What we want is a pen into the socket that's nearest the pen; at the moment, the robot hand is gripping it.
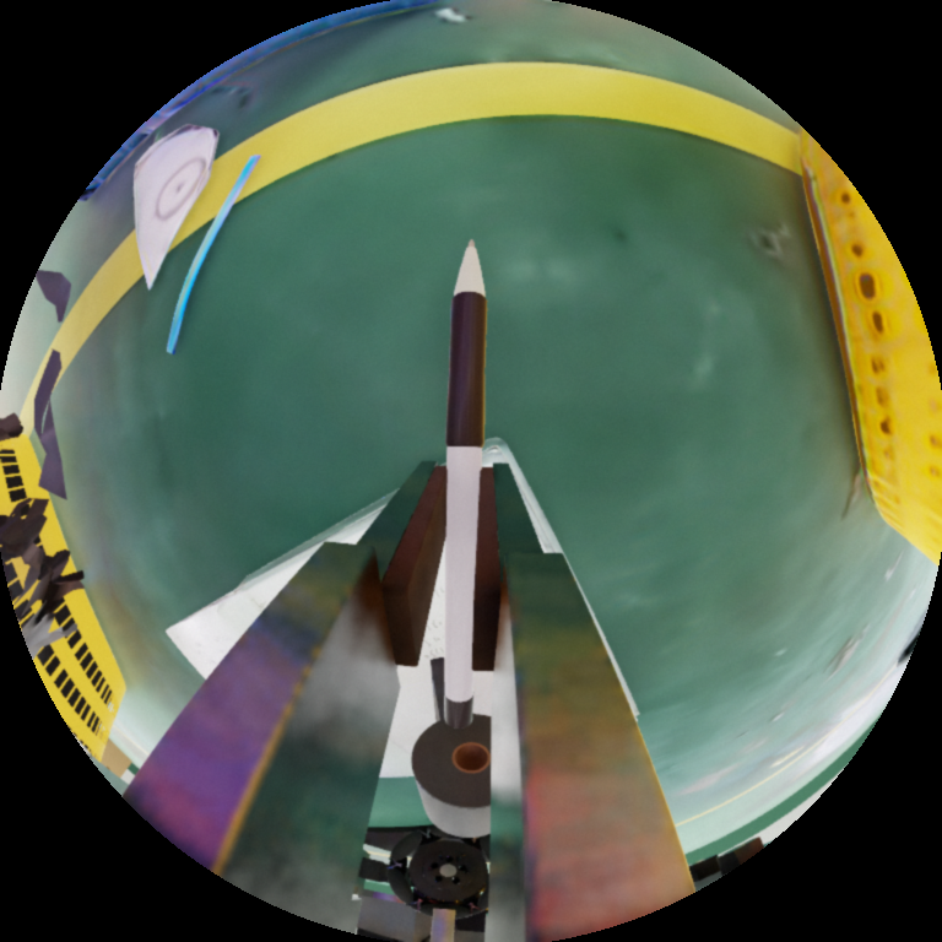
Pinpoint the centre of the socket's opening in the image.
(471, 757)

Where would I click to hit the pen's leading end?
(458, 721)

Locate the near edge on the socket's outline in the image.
(471, 770)

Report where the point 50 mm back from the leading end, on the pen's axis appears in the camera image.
(461, 572)

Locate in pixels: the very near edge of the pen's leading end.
(458, 730)

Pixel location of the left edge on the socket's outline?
(455, 757)

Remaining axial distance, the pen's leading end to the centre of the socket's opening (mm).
28 mm

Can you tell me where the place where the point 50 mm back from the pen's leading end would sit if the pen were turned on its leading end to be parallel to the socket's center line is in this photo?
(457, 595)

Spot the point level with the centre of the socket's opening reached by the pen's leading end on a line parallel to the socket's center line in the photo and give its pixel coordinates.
(459, 758)

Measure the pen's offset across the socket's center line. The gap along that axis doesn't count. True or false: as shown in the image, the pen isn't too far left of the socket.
False

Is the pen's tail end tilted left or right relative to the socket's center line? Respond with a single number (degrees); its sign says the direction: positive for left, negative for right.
-0.5

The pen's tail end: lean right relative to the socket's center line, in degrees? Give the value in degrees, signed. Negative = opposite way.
0.5

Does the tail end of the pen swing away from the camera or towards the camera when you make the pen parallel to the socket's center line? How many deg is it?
Towards, 13.1°

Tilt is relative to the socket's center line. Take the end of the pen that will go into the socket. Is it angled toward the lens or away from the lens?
Toward the lens
